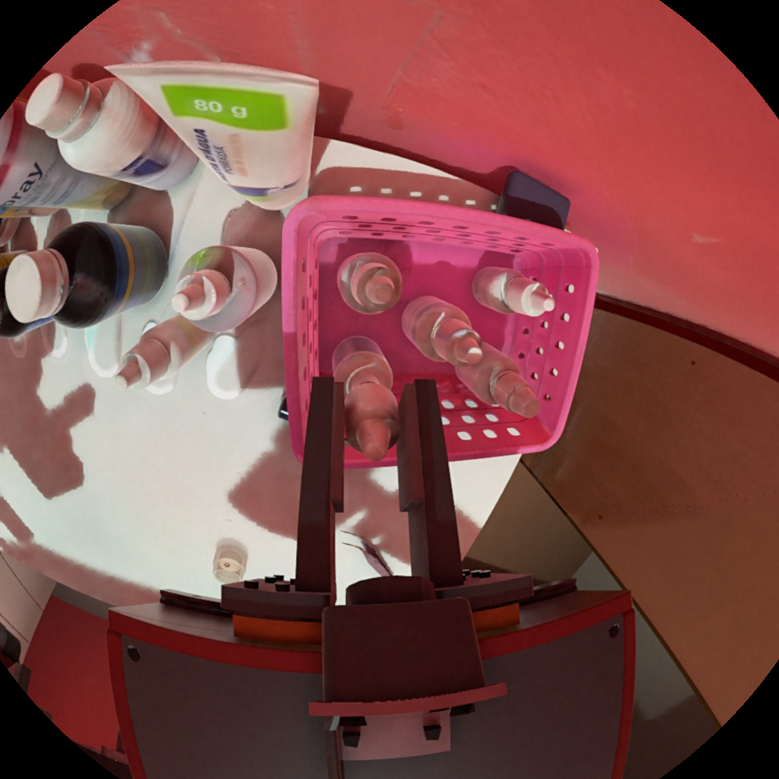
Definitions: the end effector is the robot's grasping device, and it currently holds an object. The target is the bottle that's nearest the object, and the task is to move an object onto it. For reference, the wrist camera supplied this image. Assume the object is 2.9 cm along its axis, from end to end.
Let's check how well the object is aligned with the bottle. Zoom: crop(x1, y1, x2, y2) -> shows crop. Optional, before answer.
crop(280, 310, 450, 480)
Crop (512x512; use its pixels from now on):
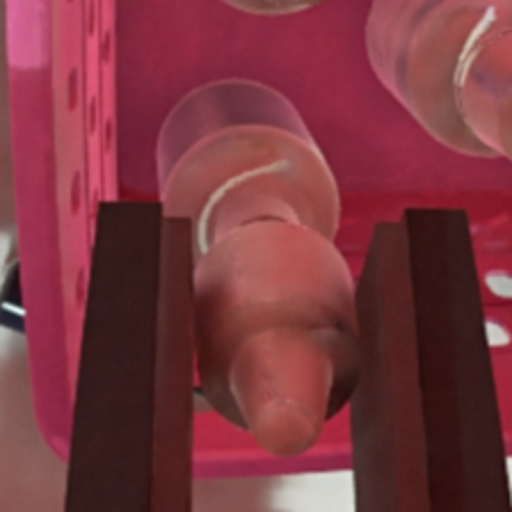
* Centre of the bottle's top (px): [264, 256]
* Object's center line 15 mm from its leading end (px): [278, 357]
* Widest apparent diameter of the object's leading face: 163 px
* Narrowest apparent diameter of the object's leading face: 144 px
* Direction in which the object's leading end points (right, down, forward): [-0.10, -0.41, 0.91]
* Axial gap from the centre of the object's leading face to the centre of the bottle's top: 28.3 mm
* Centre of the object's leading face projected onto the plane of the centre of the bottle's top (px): [246, 208]
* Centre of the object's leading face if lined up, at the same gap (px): [292, 349]

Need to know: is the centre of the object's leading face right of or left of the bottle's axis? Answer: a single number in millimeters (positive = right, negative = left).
-0.5

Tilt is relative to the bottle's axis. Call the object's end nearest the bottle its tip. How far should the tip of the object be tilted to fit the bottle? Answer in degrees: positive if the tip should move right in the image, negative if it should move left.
-5°

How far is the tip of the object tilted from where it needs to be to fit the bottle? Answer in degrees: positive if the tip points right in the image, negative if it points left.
+5°

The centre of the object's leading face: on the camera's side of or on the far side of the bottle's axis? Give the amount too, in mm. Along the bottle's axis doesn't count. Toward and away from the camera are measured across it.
8.4 mm to the camera's side
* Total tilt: 5°
